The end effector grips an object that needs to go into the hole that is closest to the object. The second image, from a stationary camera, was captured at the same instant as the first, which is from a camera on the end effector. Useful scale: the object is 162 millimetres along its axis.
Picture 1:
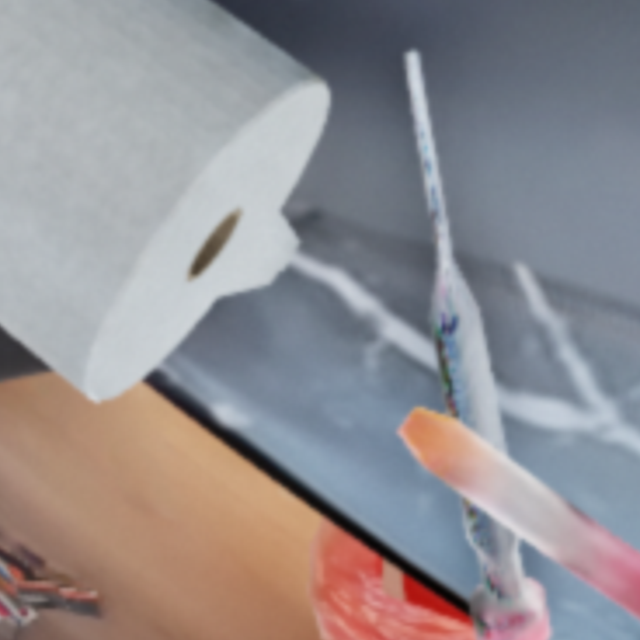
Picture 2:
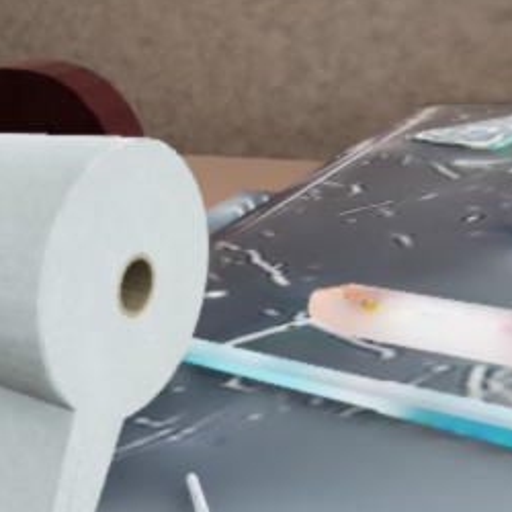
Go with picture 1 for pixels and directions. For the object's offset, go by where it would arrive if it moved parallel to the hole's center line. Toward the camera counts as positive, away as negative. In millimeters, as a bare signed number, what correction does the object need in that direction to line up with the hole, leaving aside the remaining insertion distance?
-1.7

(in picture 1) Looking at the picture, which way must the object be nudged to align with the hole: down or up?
Up
